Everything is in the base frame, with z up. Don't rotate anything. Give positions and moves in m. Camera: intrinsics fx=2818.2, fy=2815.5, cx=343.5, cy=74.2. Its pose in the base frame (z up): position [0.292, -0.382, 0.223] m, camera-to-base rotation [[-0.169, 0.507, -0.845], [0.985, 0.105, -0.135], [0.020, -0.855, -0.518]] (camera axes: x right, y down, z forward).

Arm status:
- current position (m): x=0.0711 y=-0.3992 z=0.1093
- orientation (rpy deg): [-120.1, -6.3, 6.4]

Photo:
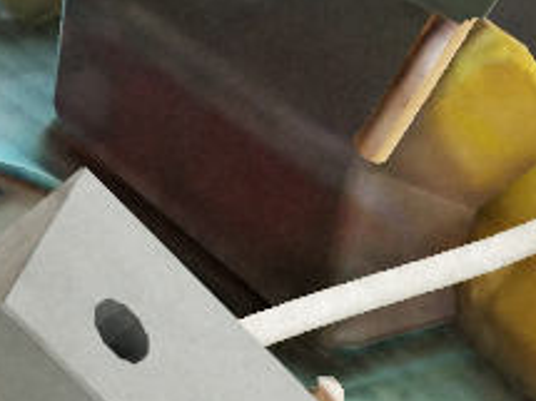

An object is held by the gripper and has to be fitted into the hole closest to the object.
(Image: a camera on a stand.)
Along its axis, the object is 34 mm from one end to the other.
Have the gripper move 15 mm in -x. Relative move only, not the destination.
x=-0.0150 y=0.0000 z=0.0000

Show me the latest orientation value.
[-120.1, -6.3, 6.4]

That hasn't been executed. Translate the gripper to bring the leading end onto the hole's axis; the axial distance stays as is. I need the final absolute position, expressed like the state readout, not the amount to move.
x=0.0776 y=-0.4013 z=0.1119
